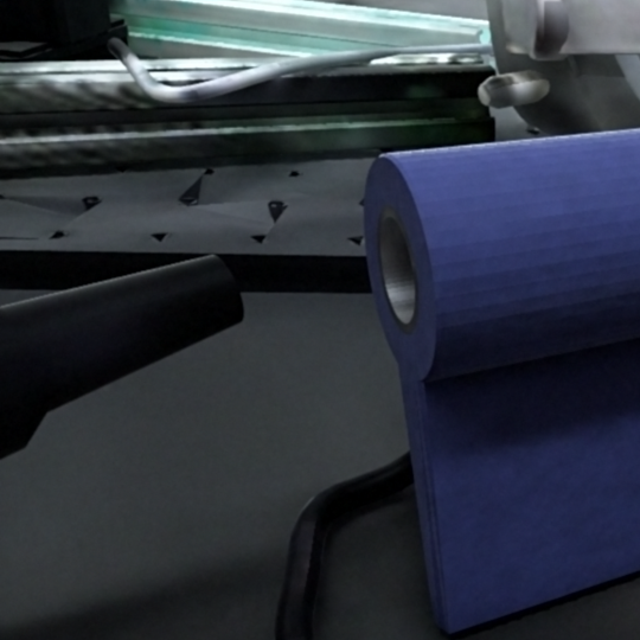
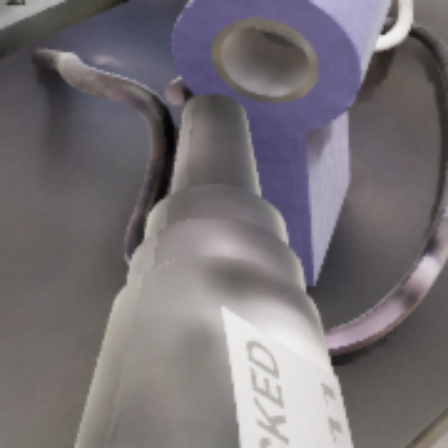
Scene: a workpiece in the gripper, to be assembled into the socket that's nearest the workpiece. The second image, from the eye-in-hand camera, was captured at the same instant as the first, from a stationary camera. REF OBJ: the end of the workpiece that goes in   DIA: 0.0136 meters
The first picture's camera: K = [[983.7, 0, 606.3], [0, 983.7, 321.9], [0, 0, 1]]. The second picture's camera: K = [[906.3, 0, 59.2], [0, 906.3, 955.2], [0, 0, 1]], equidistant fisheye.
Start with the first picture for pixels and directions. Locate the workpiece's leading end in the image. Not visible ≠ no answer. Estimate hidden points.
[226, 288]
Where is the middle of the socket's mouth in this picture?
[396, 270]
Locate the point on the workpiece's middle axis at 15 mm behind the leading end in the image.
[116, 329]
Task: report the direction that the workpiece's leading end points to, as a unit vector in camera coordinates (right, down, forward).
[0.72, -0.37, 0.59]
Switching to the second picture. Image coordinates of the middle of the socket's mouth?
[264, 61]
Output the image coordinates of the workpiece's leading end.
[214, 115]
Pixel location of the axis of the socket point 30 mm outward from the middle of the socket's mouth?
[224, 137]
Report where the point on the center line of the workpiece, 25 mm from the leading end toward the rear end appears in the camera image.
[215, 212]
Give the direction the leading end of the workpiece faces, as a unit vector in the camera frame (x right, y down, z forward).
[0.07, -1.00, -0.04]
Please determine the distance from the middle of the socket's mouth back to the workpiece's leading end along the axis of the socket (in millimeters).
23
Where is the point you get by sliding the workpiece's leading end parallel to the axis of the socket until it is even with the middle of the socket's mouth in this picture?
[246, 59]
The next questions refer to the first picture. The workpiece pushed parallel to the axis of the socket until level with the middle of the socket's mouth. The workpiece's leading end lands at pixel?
[390, 264]
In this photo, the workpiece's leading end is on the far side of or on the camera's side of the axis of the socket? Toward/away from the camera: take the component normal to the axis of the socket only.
Far side
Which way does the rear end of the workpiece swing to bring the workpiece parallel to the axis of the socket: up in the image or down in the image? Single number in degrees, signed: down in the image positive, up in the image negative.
-12
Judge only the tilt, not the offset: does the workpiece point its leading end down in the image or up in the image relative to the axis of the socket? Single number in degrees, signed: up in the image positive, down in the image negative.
12
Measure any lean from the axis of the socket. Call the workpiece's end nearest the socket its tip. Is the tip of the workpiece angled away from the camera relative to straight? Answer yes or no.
yes
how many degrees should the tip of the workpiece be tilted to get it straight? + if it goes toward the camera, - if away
+11°
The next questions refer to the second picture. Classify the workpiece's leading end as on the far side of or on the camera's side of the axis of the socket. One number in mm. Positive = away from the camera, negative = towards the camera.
1
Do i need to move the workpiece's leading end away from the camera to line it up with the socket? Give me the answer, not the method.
No
